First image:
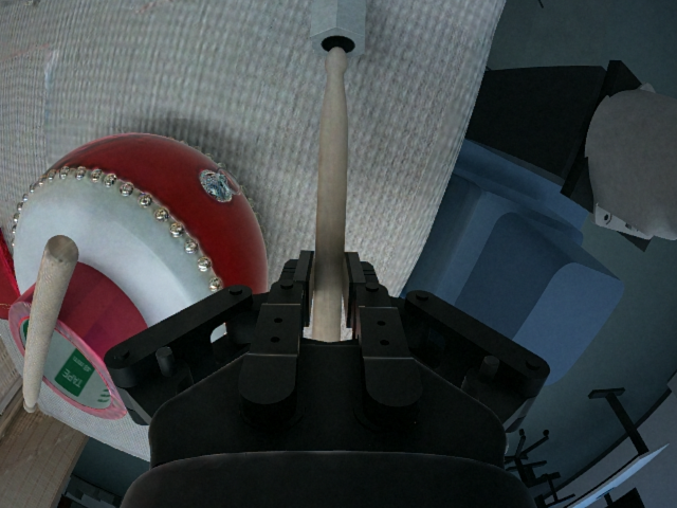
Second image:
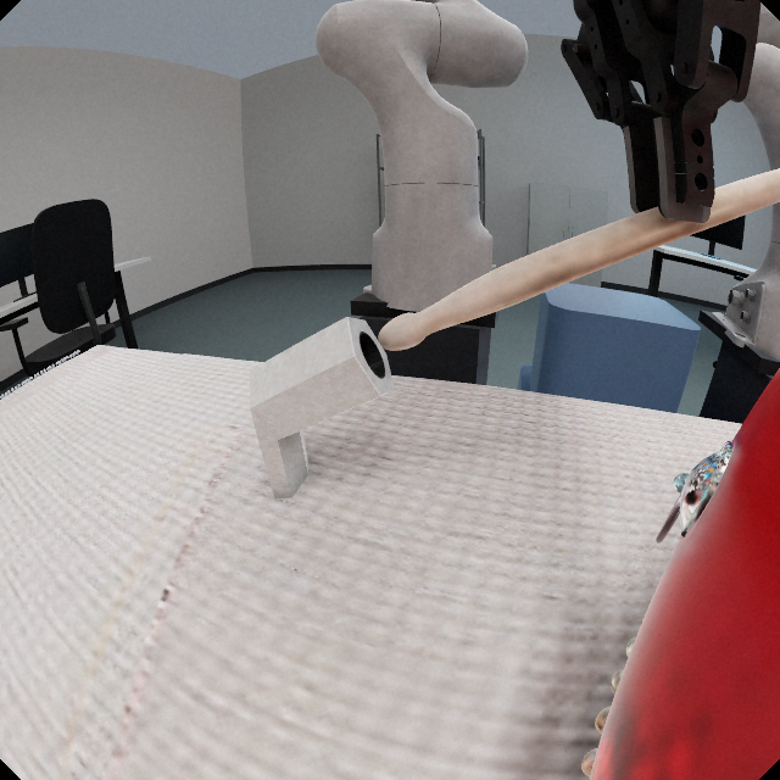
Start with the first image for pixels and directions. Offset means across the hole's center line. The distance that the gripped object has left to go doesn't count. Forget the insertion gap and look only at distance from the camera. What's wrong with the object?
Too close to the camera.
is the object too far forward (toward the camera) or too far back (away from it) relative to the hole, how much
too far forward, 3.3 mm
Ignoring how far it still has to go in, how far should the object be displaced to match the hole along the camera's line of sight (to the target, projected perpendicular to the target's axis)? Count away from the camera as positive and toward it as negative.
+3.3 mm
